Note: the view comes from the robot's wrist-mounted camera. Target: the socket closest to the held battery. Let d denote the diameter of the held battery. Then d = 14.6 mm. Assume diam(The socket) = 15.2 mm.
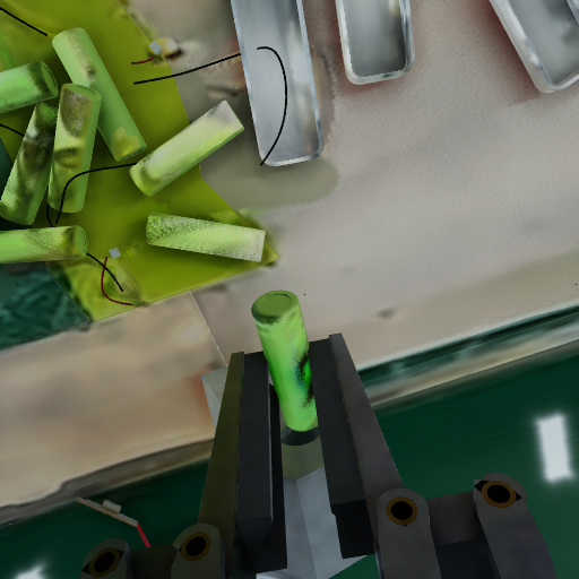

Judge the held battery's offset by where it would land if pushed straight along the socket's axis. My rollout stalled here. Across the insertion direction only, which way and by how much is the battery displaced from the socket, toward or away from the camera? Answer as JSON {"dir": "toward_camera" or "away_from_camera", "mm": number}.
{"dir": "away_from_camera", "mm": 4.2}
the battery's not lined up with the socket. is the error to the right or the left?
to the right
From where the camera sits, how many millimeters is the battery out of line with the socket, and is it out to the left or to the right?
2.8 mm, to the right
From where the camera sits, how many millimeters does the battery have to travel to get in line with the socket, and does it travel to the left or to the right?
2.8 mm, to the left
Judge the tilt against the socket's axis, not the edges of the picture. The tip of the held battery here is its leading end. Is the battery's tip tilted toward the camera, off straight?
No.
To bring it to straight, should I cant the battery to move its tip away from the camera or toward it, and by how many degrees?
Tip toward the camera, 21°
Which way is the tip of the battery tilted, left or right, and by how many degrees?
Right, 2 degrees
